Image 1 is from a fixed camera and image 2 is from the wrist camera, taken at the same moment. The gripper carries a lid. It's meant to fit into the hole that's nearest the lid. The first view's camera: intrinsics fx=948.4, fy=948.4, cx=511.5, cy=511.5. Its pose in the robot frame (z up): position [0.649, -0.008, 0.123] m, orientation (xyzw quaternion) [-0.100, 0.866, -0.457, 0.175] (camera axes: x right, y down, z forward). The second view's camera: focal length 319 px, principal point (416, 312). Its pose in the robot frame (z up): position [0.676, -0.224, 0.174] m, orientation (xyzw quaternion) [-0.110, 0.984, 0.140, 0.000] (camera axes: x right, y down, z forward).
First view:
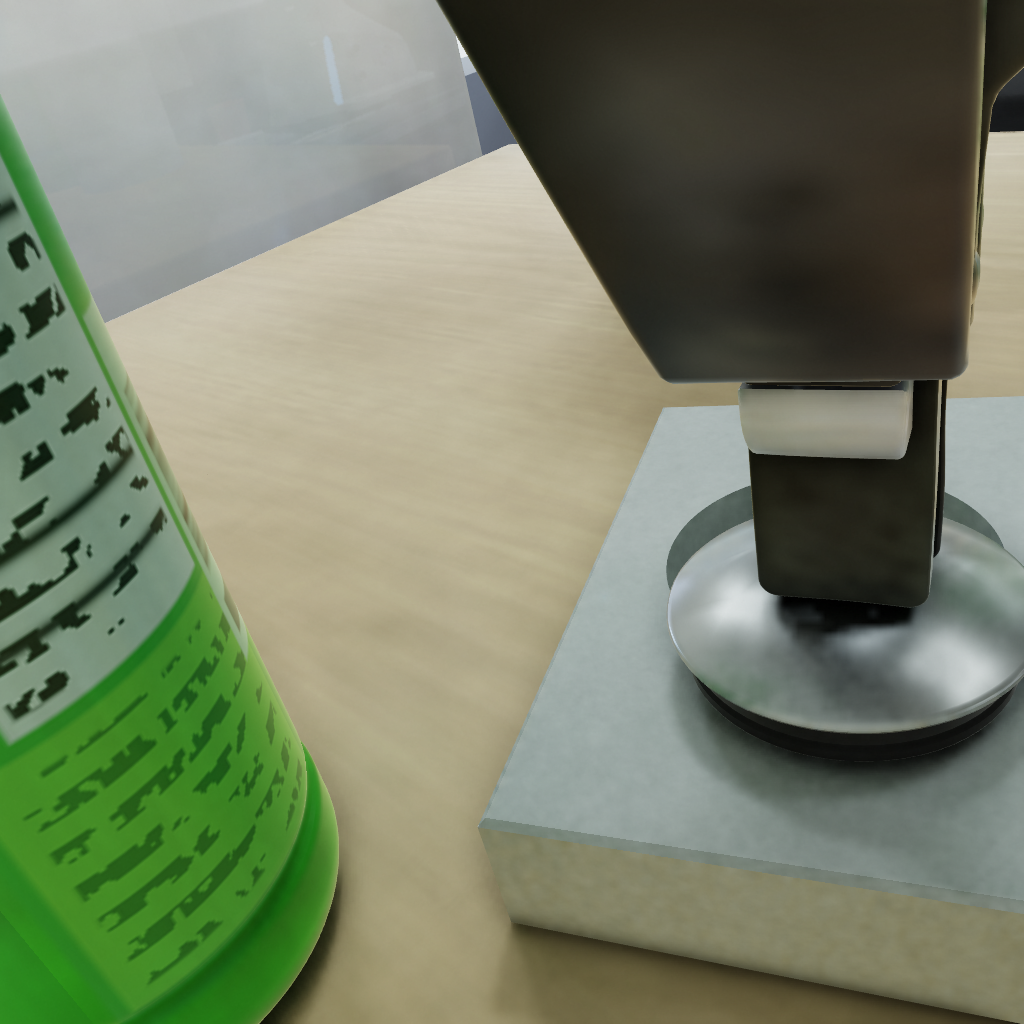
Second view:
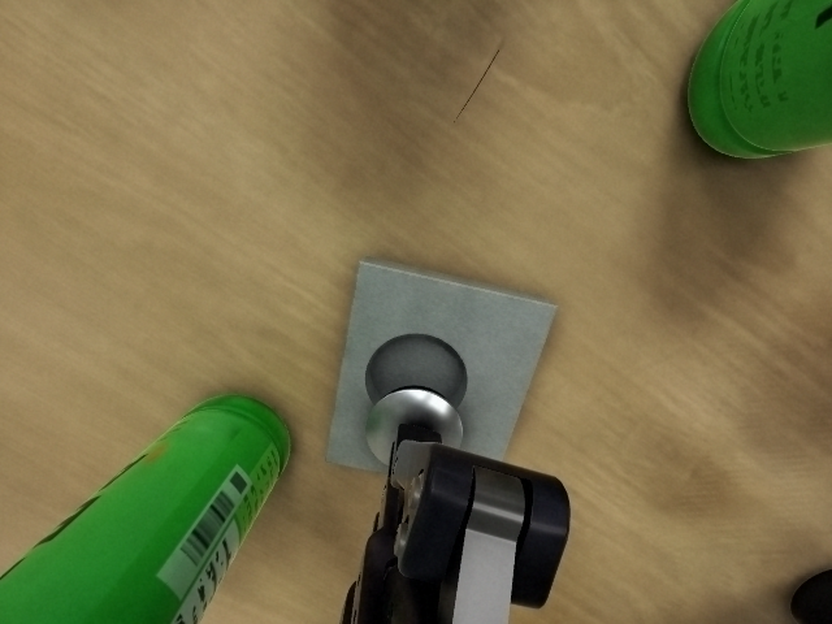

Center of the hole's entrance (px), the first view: (827, 555)
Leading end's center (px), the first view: (845, 644)
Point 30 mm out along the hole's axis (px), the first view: (819, 398)
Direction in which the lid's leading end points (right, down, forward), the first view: [0.20, 0.83, 0.52]
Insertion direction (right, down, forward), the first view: [0.21, 0.83, 0.52]
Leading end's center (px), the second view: (414, 422)
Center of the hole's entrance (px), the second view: (416, 381)
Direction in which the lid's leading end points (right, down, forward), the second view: [0.02, -0.27, 0.96]
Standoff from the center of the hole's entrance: 1.5 mm
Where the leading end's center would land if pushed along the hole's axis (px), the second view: (414, 421)
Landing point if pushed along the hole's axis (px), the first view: (845, 652)

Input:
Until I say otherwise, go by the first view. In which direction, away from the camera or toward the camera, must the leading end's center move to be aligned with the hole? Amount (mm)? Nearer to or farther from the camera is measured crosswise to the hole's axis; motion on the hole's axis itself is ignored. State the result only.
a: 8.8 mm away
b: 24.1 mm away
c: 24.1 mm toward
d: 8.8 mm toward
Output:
b

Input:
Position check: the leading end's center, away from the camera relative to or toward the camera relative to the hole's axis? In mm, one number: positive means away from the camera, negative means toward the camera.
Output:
-24.1

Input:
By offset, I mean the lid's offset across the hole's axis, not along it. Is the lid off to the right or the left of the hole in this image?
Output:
The right

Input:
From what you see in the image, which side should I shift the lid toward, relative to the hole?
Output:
The left

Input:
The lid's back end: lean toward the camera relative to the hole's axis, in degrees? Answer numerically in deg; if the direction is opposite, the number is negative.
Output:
-1

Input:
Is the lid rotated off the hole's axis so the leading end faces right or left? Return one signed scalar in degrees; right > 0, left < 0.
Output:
-1

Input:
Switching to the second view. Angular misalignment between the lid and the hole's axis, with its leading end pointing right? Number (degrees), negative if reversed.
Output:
-1

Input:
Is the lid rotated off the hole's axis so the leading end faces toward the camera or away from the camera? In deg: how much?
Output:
Away, 1 degree
